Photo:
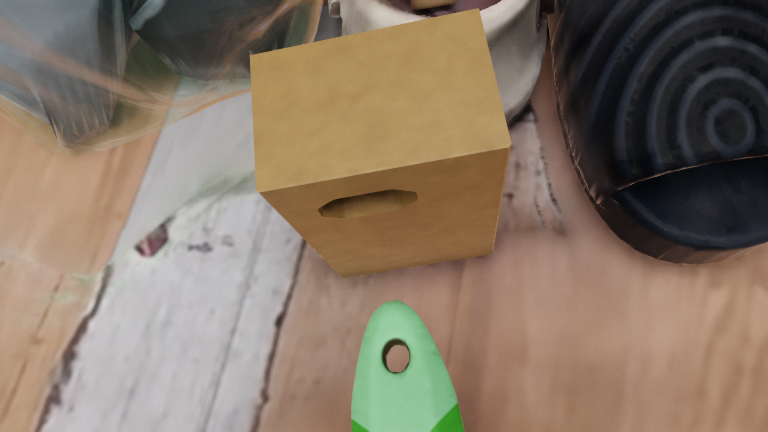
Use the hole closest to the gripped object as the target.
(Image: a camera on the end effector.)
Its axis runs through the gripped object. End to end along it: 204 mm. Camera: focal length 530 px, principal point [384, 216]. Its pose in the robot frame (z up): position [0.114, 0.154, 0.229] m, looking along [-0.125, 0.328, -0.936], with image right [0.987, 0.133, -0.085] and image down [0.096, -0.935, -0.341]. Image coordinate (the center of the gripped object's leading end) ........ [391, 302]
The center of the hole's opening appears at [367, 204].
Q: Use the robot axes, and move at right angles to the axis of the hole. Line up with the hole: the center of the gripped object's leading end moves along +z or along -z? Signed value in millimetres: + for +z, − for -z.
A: -3.2

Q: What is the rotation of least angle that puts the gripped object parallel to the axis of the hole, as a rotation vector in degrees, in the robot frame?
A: [8, 2, 0]

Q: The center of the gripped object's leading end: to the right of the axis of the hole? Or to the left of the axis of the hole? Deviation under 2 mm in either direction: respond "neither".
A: right

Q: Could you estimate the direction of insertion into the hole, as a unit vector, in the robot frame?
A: [-0.26, 0.97, 0.00]

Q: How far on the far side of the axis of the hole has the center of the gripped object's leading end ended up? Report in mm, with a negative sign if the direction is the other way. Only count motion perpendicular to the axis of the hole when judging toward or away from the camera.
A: -3.4

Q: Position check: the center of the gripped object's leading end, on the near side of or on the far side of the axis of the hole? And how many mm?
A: 3.4 mm to the near side

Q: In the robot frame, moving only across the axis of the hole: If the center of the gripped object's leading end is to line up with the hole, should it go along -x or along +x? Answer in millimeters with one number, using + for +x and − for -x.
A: -3.1

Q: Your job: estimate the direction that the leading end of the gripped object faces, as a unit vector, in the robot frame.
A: [-0.25, 0.96, -0.15]

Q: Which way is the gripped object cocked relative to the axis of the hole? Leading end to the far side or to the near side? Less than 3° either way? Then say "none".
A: far side

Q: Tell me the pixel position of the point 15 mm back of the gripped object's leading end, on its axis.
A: [398, 357]

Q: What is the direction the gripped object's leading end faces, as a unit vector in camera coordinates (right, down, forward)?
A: [-0.11, -0.87, 0.49]

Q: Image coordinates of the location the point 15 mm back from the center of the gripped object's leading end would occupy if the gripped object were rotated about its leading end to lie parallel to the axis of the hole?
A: [399, 359]

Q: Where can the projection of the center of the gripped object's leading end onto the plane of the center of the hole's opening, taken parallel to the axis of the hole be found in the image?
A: [377, 199]
